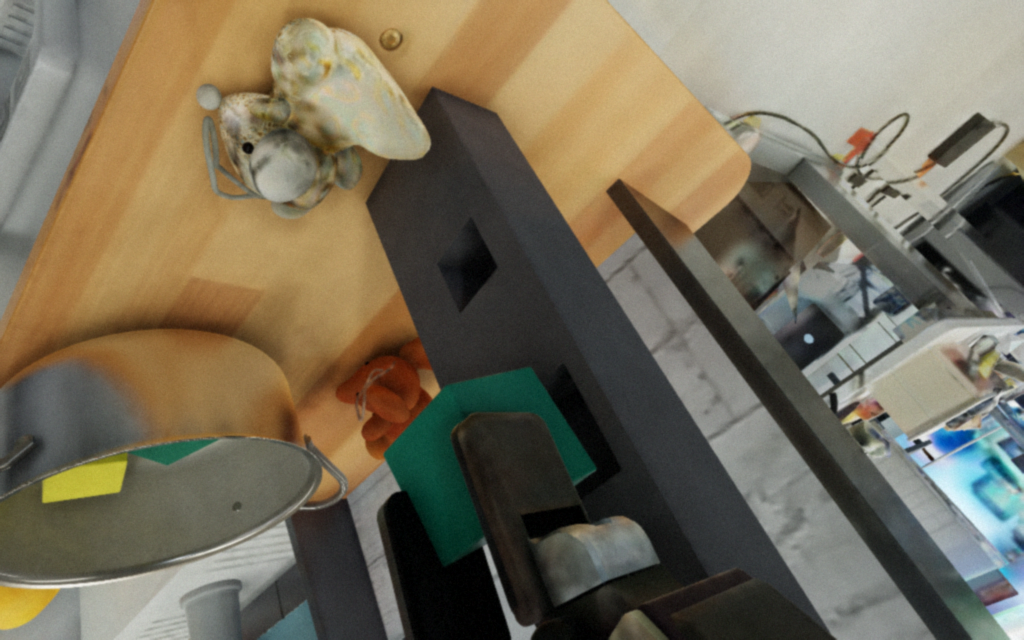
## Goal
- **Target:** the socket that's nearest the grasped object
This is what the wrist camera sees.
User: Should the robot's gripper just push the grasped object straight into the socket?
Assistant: No. Swing the grasped object's tail end 9° toward the top of the picture and 5° away from the viewer, pivoting on its leading end. Move the grasped object 0.6 mm toward the bottom of the picture and 0.7 mm toward the viewer. Then guide it straight in.
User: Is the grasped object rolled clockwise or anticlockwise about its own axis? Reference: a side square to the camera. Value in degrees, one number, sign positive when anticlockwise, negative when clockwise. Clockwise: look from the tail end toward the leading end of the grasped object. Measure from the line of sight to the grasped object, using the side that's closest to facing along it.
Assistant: 14
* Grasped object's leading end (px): [527, 446]
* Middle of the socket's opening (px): [553, 445]
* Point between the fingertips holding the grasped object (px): [448, 460]
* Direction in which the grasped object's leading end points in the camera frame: [0.63, -0.07, 0.77]
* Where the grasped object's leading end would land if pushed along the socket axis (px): [551, 443]
